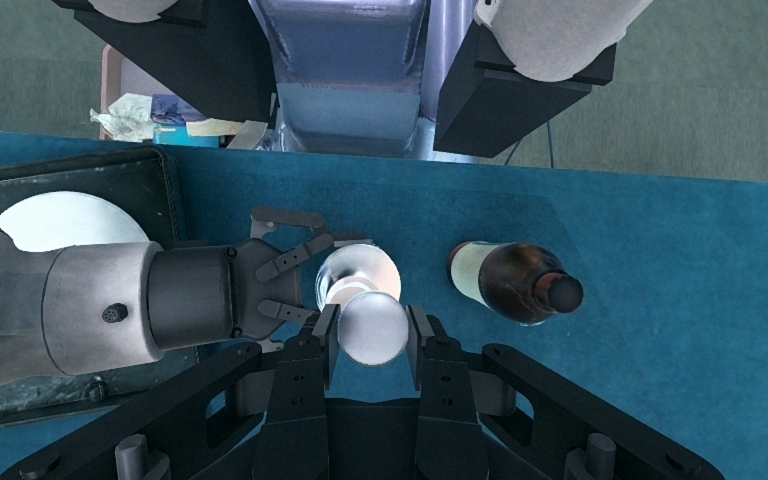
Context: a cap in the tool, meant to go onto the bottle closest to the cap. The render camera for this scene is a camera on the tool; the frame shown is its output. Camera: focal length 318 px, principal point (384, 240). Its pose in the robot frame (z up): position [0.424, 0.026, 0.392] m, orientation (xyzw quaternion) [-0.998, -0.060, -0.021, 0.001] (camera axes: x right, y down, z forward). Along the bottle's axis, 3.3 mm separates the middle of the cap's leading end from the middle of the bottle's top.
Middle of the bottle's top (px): (352, 311)
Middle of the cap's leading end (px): (373, 321)
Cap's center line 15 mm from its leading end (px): (373, 330)
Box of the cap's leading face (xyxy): [341, 289, 405, 353]
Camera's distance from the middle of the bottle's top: 16.7 cm
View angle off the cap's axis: 15°
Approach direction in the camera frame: [-0.04, 0.00, 1.00]
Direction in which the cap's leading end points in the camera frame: [-0.03, -0.01, 1.00]
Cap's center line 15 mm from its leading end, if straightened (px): (373, 329)
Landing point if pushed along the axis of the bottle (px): (373, 319)
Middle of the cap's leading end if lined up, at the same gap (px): (352, 312)
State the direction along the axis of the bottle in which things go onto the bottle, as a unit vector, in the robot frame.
[0.00, 0.00, -1.00]
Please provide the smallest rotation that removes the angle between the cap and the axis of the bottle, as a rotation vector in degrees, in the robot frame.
[-1, 1, 0]
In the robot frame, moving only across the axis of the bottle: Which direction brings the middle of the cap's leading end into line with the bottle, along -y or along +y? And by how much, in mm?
+y, 3.3 mm
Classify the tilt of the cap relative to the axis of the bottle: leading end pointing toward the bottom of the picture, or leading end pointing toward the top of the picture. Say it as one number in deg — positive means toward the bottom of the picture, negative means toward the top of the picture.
-1
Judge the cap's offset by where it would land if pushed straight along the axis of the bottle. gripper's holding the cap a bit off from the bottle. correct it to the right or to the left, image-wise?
to the left
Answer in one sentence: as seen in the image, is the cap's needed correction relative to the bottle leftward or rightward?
Its needed correction is leftward.
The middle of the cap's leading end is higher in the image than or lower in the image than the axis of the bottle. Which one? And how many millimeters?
Lower, 4.6 mm
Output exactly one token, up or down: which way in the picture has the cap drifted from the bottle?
down
